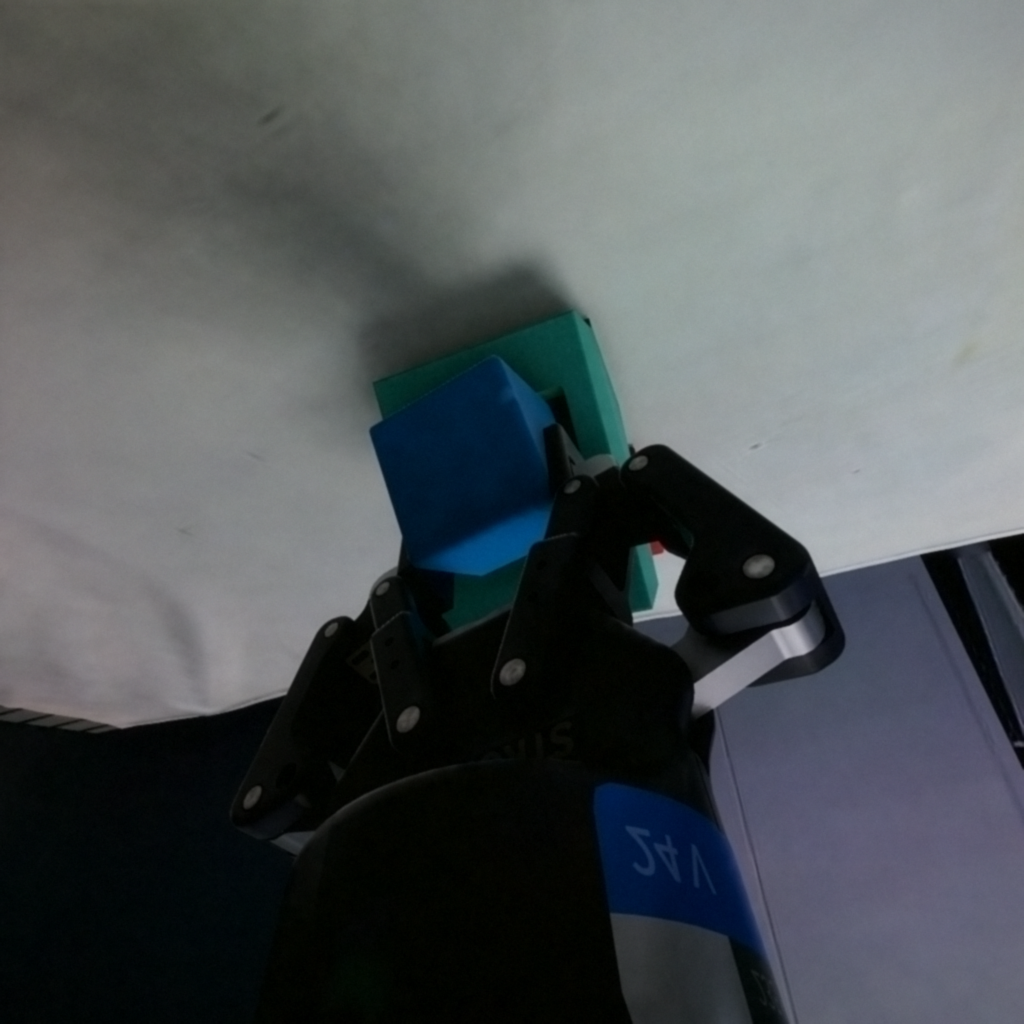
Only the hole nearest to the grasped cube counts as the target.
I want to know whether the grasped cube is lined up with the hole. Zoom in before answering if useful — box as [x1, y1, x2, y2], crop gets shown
[310, 370, 650, 710]
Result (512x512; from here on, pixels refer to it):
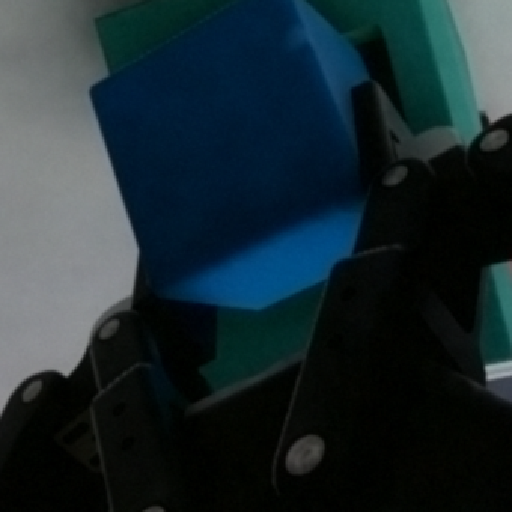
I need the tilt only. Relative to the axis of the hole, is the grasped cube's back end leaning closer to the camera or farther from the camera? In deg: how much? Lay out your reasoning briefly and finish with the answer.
Leading end at [308, 181]
30 mm back along its center line: [256, 155]
If it were straight, that would be at [268, 192]
The difference has a component of 5.5 px farther from the camera
At about 4.28 px/mm, that's 5.5 / 4.28 = 1.3 mm
Its back end leans asin(1.3 / 30) = 2° that way, so its leading end points closer to the camera
So: farther, 2 deg
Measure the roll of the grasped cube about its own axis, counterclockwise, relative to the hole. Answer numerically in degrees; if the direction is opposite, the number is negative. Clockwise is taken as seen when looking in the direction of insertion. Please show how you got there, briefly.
Across its leading end, its midline runs from [226, 222] to [396, 136]
Matched to the hole, that would run from [221, 205] to [402, 155]
So it's rolled about 11° counterclockwise
So: 11
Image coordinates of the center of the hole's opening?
[312, 148]
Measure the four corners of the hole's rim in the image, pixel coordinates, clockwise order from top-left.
[199, 80], [379, 21], [432, 220], [250, 264]
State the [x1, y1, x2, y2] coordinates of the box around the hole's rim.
[199, 21, 432, 264]
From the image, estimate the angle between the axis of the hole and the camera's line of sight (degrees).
17 deg
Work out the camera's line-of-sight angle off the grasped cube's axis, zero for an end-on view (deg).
25 deg
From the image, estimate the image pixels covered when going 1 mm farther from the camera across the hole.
3.7
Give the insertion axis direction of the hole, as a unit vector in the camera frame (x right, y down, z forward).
[0.29, -0.12, 0.95]
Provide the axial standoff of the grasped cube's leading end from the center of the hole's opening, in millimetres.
8.3 mm
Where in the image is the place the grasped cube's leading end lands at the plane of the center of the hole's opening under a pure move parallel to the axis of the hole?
[317, 178]
